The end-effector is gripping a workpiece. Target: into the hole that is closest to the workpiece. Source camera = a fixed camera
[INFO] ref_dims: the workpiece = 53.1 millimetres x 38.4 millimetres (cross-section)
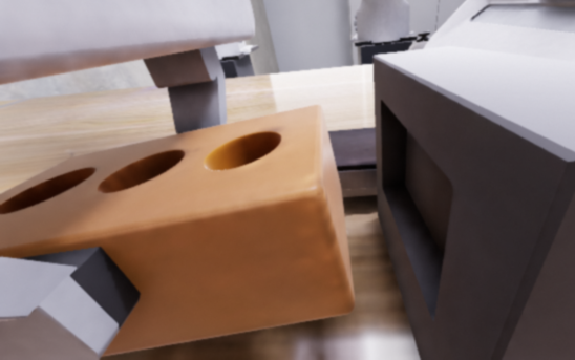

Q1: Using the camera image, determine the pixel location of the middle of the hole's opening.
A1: (401, 187)

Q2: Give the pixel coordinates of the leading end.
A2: (335, 186)

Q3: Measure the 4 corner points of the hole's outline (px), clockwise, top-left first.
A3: (380, 98), (454, 185), (433, 323), (382, 187)

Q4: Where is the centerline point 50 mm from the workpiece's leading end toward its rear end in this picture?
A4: (180, 217)

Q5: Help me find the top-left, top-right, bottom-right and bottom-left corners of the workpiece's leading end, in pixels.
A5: (321, 102), (341, 185), (357, 313), (321, 189)

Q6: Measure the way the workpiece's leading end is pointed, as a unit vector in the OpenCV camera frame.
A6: [0.98, -0.20, -0.05]

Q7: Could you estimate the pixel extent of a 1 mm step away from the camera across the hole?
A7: 0.8

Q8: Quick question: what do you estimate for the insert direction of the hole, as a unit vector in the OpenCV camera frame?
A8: [0.99, -0.11, 0.00]

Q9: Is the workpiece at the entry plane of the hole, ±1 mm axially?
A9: No

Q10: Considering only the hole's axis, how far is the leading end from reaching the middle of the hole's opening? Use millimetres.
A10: 20.0 mm

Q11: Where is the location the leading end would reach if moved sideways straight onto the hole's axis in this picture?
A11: (336, 194)

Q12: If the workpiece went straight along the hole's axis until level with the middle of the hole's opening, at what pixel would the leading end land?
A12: (400, 179)

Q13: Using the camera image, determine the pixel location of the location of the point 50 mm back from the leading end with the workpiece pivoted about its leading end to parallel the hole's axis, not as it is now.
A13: (173, 205)

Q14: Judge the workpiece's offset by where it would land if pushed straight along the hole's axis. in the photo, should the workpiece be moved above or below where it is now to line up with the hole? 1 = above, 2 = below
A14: 2

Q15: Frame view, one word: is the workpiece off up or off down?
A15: up

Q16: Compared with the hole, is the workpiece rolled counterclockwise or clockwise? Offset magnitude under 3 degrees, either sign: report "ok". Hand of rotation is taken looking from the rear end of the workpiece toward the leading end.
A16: ok

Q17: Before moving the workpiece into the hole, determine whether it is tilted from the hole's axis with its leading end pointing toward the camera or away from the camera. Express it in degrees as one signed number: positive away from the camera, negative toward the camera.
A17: -3

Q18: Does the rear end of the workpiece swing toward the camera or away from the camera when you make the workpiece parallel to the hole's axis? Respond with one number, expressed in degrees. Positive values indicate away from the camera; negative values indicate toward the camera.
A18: -3
